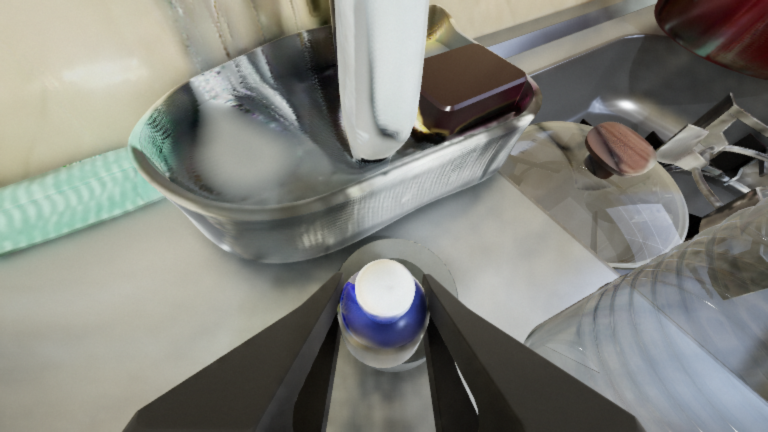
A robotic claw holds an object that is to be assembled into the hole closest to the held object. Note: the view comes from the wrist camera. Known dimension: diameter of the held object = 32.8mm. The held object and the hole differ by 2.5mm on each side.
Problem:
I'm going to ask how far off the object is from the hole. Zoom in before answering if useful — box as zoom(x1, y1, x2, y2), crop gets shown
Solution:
zoom(180, 122, 490, 432)
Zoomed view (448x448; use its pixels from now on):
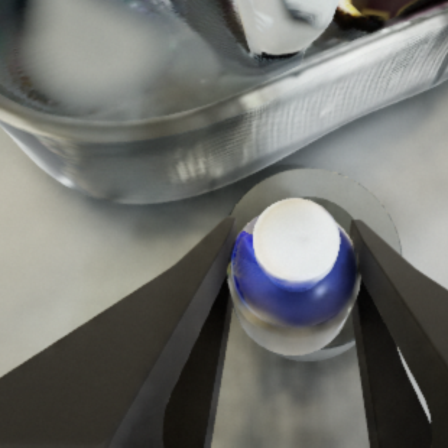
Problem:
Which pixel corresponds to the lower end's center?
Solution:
(292, 289)
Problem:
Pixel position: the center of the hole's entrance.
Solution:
(311, 247)
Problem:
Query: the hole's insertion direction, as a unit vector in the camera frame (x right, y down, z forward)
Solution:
[-0.03, 0.56, 0.83]
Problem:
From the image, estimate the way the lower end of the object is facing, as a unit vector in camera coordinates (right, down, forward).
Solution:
[-0.05, 0.62, 0.78]
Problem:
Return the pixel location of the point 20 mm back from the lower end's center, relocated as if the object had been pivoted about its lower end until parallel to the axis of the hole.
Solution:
(294, 267)
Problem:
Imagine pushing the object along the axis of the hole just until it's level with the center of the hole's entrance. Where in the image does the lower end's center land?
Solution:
(290, 305)
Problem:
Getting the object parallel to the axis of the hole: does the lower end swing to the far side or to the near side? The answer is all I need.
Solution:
Far side
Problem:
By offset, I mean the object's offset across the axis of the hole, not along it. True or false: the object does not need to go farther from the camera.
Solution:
False
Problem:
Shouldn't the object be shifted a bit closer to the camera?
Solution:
No
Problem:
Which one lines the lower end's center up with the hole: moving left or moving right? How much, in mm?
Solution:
4 mm right
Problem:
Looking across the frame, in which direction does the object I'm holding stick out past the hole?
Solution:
To the left.
